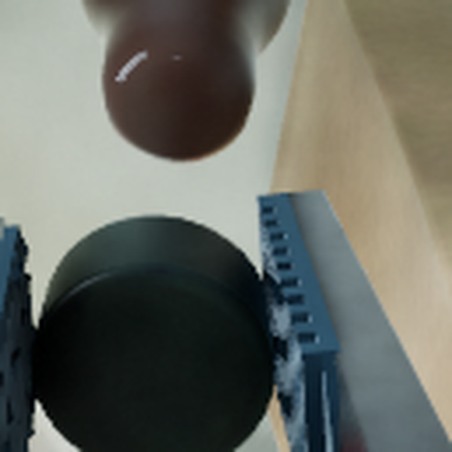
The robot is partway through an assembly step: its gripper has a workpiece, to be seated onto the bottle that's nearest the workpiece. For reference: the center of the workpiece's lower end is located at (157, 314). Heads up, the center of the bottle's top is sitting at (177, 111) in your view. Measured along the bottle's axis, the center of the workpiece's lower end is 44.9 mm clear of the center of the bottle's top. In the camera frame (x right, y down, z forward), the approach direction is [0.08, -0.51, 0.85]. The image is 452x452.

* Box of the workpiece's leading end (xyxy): [45, 213, 270, 409]
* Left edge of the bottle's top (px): (114, 107)
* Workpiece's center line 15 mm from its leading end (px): (151, 377)
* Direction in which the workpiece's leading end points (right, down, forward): [0.09, -0.33, 0.94]
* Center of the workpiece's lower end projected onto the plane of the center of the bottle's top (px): (169, 132)
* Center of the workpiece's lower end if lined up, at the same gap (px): (167, 291)

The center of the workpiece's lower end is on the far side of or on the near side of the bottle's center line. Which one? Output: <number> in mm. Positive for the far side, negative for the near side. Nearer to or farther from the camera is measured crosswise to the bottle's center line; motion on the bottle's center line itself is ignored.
4.4

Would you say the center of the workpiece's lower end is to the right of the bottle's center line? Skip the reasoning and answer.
No

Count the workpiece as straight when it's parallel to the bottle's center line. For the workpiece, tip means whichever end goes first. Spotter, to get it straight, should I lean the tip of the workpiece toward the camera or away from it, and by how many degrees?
Toward the camera, 11°

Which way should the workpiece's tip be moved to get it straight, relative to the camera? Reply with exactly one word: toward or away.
toward
